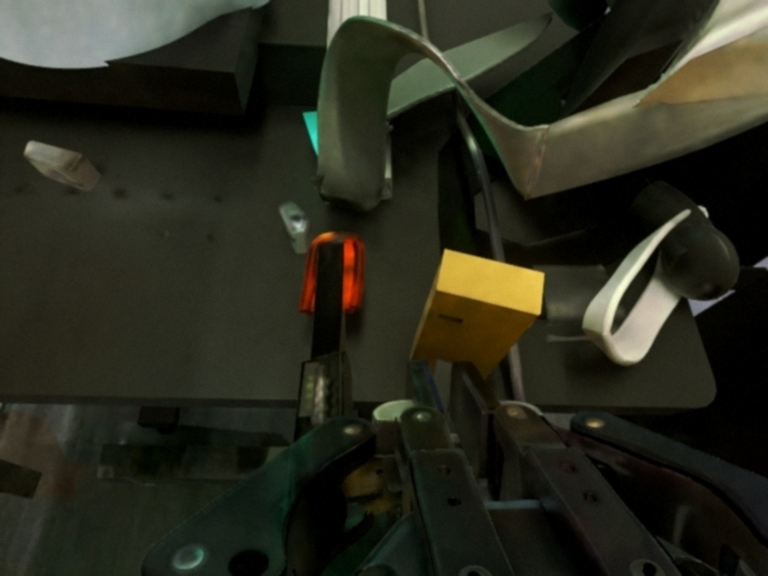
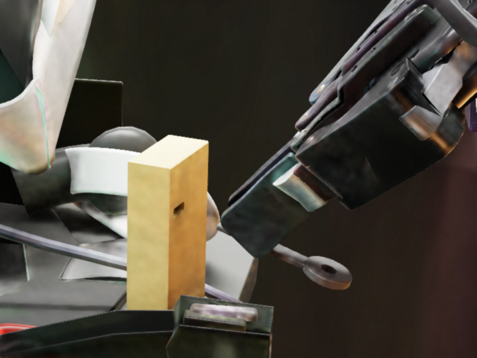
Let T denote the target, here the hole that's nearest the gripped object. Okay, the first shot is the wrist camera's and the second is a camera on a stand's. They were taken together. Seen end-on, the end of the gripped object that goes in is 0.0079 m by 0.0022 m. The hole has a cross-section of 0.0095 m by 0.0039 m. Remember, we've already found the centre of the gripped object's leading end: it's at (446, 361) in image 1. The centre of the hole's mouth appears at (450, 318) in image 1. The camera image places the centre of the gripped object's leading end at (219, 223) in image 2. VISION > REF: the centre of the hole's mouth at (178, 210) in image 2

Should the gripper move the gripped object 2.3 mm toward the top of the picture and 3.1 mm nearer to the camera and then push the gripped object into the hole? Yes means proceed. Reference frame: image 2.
No. Swing the gripped object's tail end 14.5° toward the top of the picture and 7.7° nearer to the camera, pivoting on its leading end. Twist it 2.2° anticlockwise, as seen from its tail end. Then make that move, and push it straight in.
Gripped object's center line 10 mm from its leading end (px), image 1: (441, 388)
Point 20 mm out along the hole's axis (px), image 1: (440, 368)
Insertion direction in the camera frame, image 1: [0.23, -0.85, 0.48]
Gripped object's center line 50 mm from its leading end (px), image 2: (343, 281)
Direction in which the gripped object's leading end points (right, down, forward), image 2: [-0.89, -0.40, 0.22]
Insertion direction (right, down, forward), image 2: [-0.93, -0.15, 0.34]
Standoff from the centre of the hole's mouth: 15.6 mm
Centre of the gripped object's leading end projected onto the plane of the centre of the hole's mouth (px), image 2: (180, 216)
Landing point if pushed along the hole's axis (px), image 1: (453, 323)
